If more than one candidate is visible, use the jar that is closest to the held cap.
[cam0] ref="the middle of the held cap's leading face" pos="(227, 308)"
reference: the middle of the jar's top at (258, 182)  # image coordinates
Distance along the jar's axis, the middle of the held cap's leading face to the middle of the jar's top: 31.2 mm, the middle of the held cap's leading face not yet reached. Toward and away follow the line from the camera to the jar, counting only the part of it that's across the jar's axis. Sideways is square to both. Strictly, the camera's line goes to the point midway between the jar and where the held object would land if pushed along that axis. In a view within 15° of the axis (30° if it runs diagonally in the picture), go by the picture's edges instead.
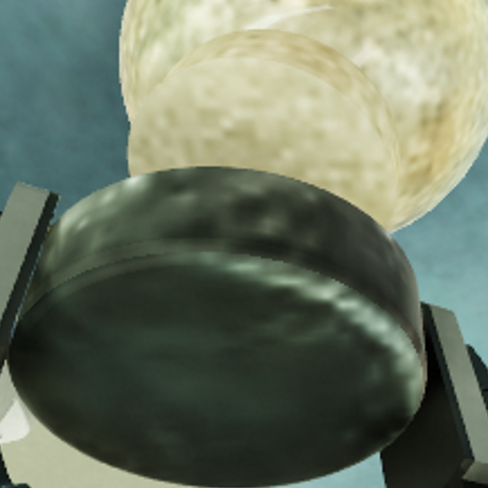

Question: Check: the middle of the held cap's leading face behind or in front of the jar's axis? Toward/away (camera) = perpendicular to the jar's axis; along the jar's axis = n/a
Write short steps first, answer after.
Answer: Leading end at (227, 308), jar at (258, 182)
Gap along the axis ≈ 31.2 mm
Pushed straight on, it lands at (271, 202)
Its miss has a component of 12.8 px away from the viewer
Scale that way ≈ 3.98 px/mm
Offset = 12.8 / 3.98 = 3.2 mm
Answer: behind
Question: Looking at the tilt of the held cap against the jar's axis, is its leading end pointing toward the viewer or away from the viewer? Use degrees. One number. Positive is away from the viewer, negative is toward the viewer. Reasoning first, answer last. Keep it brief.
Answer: Leading end at (227, 308)
10 mm back along its center line: (222, 357)
If it were straight, that would be at (210, 350)
The difference has a component of 2.8 px away from the viewer
At about 4.19 px/mm, that's 2.8 / 4.19 = 0.7 mm
Its back end leans asin(0.7 / 10) = 4° that way, so its leading end points toward the viewer
Answer: -4
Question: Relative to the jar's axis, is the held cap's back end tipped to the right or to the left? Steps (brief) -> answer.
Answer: Leading end at (227, 308)
10 mm back along its center line: (222, 357)
If it were straight, that would be at (210, 350)
The difference has a component of 13.8 px to the right
At about 6.26 px/mm, that's 13.8 / 6.26 = 2.2 mm
Its back end leans asin(2.2 / 10) = 13° that way, so its leading end points to the left
Answer: right
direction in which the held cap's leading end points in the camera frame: [0.00, -0.68, 0.73]
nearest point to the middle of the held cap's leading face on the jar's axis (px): (211, 286)
